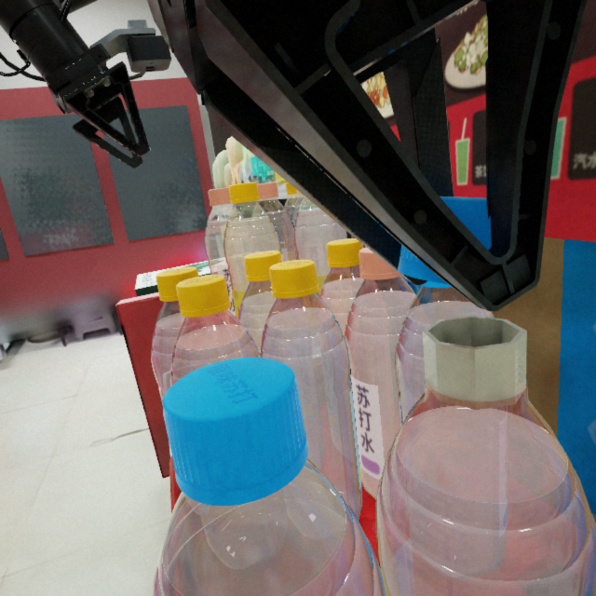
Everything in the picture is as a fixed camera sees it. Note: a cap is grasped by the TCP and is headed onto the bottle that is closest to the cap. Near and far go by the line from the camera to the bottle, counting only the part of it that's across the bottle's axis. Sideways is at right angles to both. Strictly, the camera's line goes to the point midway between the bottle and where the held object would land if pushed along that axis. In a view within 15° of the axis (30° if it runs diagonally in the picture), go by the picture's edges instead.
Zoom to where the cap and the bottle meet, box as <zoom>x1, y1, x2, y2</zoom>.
<zoom>336, 140, 596, 400</zoom>
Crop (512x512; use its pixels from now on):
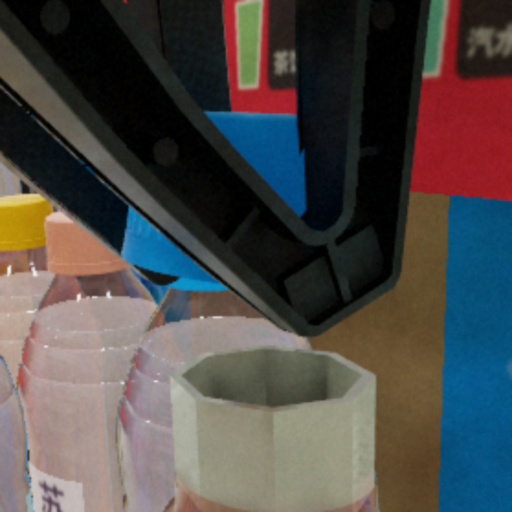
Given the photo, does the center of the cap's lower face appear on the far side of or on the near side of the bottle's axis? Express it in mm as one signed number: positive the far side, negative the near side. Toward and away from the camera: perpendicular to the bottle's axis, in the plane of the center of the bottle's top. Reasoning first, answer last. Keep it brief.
Bottom at (241, 265), bottle at (268, 375)
Gap along the axis ≈ 15.5 mm
Pushed straight on, it lands at (245, 374)
Its miss has a component of 0.9 px to the far side
Scale that way ≈ 2.55 px/mm
Offset = 0.9 / 2.55 = 0.4 mm
=> +0.4
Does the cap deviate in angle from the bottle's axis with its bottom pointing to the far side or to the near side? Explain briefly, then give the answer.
If it were straight, the cap would be seen about 77° from end-on
It's seen about 81° from end-on
Its rear end leans 81 - 77 = 4° to the far side, so its bottom points to the near side
=> near side
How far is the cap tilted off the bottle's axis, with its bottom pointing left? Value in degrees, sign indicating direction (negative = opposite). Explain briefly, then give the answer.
Bottom at (241, 265)
10 mm back along its center line: (252, 190)
If it were straight, that would be at (239, 190)
The difference has a component of 12.7 px right
At about 8.27 px/mm, that's 12.7 / 8.27 = 1.5 mm
Its rear end leans asin(1.5 / 10) = 9° that way, so its bottom points left
=> +9
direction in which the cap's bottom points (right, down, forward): [-0.04, 0.97, 0.24]
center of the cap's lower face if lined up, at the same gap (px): (265, 264)
